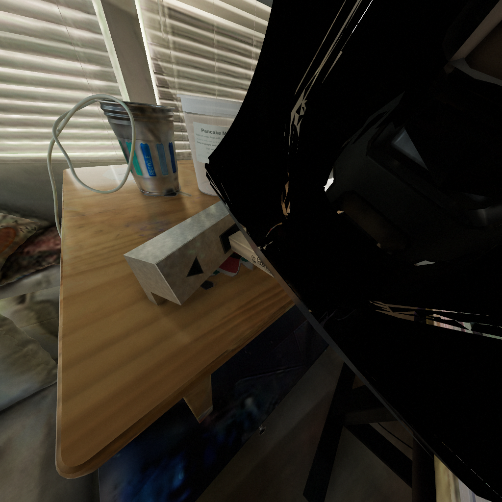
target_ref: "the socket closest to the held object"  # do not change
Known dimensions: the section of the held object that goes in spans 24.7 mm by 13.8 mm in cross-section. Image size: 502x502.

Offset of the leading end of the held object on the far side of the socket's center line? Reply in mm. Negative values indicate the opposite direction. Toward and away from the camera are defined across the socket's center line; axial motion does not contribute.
0.6

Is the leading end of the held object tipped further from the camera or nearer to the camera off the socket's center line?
Further

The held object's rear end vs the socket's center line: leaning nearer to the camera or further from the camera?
Nearer

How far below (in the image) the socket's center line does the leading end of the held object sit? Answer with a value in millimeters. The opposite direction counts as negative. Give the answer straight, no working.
-0.6

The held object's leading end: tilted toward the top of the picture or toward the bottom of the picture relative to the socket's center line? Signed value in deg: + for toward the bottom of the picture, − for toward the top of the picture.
-15
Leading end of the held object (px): (241, 236)
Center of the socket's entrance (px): (232, 236)
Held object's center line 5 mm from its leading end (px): (244, 238)
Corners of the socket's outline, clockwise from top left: (220, 236), (237, 222), (241, 237), (225, 252)
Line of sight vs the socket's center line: 54 deg
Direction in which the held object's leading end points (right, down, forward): [-0.65, -0.39, 0.65]
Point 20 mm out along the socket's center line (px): (251, 238)
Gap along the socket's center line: 9.3 mm
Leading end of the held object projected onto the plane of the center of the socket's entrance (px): (232, 235)
